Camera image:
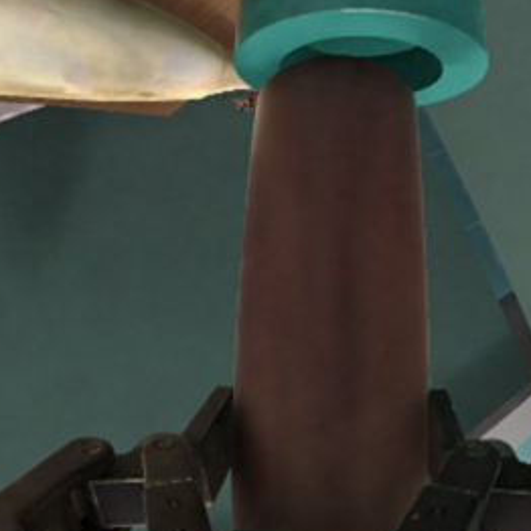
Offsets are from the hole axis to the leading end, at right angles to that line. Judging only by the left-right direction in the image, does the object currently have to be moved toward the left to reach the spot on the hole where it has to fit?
No

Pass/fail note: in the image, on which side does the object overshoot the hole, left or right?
Left

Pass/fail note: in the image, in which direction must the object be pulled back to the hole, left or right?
Right

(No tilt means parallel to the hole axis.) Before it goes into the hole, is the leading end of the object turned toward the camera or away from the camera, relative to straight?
away

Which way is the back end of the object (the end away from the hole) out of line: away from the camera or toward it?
Toward it

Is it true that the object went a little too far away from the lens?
Yes

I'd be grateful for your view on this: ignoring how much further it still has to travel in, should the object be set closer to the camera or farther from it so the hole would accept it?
closer

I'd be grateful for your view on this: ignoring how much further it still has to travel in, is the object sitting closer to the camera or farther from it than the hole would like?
farther
